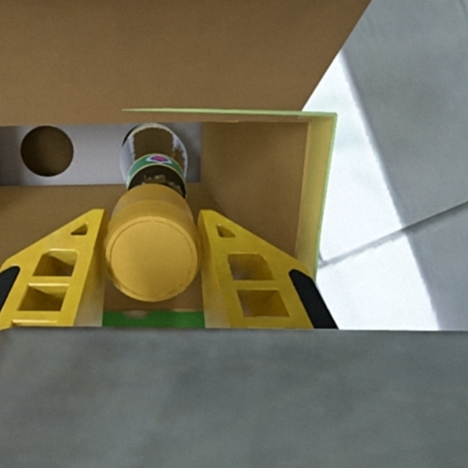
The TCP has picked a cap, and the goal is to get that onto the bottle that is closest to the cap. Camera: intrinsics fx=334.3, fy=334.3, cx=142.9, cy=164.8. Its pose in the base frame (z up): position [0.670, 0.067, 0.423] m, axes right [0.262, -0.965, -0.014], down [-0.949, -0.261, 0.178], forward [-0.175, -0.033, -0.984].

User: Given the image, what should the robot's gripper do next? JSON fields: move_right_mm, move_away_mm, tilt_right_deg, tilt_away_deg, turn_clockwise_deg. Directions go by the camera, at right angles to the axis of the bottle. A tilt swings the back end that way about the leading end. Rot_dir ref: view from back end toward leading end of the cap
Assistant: {"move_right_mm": 3.2, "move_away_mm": 2.7, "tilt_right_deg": 1, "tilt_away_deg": -1, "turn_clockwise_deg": 0}
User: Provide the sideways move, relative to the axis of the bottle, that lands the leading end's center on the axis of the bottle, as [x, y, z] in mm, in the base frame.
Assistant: [-1.4, -3.9, 0.0]
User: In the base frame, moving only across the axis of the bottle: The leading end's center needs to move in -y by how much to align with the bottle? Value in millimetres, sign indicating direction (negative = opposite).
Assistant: 3.9
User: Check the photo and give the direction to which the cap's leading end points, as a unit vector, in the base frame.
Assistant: [0.02, -0.02, -1.00]
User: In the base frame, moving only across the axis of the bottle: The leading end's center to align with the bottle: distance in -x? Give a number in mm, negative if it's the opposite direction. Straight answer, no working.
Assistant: 1.4
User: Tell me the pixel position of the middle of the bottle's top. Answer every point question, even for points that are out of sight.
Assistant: (158, 209)
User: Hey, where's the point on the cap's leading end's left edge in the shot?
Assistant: (112, 224)
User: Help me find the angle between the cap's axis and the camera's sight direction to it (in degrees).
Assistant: 21
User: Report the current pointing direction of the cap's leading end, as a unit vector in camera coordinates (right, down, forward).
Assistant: [0.03, -0.19, 0.98]
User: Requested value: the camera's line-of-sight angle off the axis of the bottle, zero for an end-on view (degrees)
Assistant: 18
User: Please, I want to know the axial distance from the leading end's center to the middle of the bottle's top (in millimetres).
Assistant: 25.0
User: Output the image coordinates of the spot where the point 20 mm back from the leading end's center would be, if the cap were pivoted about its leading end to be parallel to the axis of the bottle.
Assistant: (152, 241)
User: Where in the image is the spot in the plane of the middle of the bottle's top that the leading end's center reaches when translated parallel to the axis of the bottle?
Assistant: (151, 204)
